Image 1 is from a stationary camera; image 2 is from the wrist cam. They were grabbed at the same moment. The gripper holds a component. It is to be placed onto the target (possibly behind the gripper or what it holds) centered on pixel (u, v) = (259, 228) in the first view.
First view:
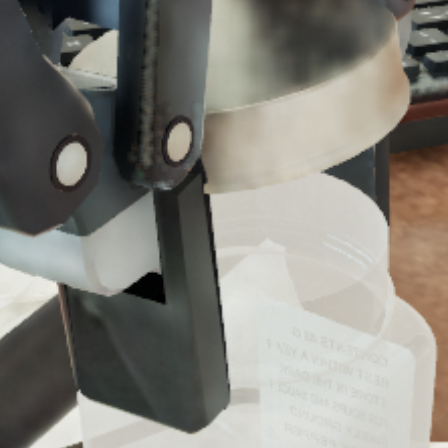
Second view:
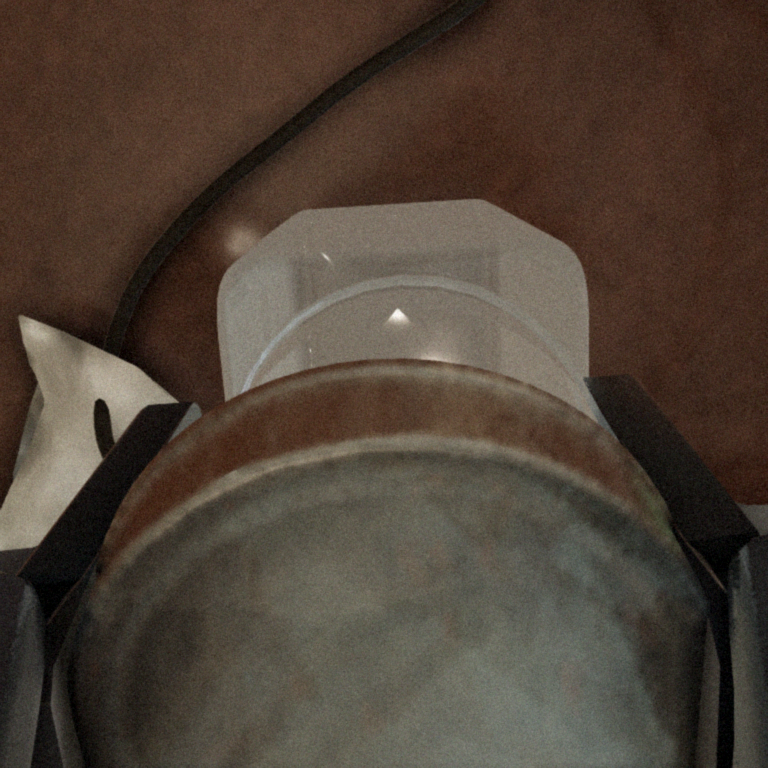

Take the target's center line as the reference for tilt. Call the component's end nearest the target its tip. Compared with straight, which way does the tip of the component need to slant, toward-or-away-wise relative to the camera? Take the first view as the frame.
Away from the camera
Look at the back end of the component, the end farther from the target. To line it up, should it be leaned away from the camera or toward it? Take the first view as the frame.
Toward it
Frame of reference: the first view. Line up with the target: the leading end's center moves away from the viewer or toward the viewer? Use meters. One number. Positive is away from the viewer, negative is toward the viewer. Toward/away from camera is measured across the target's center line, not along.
-0.0039
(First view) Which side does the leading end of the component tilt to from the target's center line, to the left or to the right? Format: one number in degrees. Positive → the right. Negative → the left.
10
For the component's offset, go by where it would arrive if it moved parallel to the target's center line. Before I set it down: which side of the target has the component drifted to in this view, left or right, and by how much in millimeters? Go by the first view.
Left, 2.1 millimeters
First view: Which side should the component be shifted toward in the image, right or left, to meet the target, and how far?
Right, 2.1 mm
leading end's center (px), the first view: (243, 119)
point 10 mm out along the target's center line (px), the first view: (259, 165)
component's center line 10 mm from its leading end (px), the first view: (229, 48)
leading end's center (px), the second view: (391, 623)
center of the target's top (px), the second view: (413, 502)
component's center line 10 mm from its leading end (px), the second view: (393, 722)
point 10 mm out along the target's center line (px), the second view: (414, 548)
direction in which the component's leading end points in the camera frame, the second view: [-0.01, -0.43, 0.90]
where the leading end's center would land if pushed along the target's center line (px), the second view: (393, 542)
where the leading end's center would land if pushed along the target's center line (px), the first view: (244, 213)
